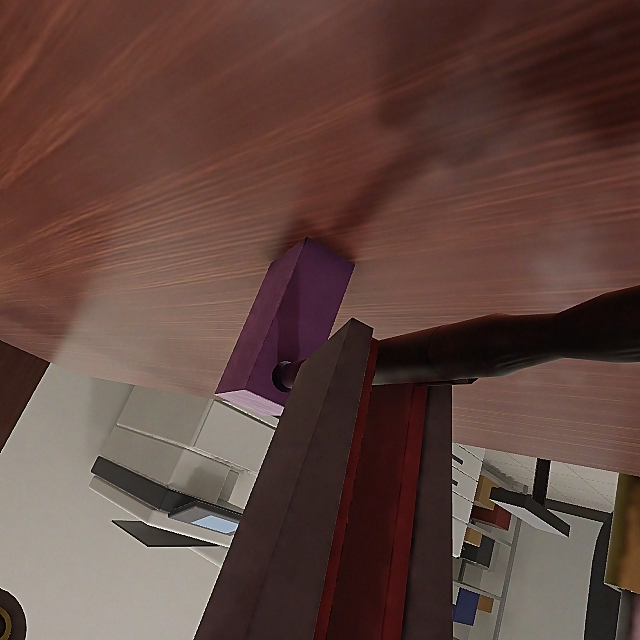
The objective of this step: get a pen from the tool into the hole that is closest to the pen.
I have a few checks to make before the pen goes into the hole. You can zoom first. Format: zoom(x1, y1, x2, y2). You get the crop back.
zoom(240, 340, 340, 440)
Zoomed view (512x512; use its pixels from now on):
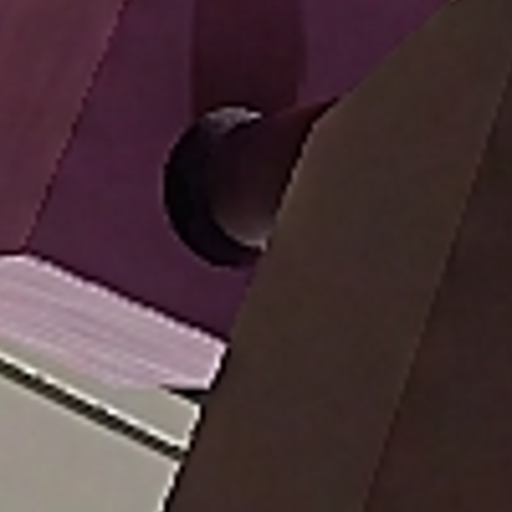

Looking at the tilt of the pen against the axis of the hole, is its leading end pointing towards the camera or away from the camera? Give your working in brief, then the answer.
If it were straight, the pen would be seen about 24° from end-on
It's seen about 17° from end-on
Its rear end leans 24 - 17 = 7° towards the camera, so its leading end points away from the camera
=> away
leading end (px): (262, 182)
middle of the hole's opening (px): (237, 188)
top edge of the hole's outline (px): (223, 110)
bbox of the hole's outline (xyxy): [163, 109, 309, 268]
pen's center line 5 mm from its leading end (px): (286, 179)
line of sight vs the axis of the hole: 23 degrees
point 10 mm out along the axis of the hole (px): (301, 177)
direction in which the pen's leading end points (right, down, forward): [-0.34, 0.15, 0.93]
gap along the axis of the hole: 3.5 mm
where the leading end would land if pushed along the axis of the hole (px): (241, 186)
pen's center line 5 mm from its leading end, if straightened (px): (295, 176)
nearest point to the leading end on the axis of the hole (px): (259, 184)
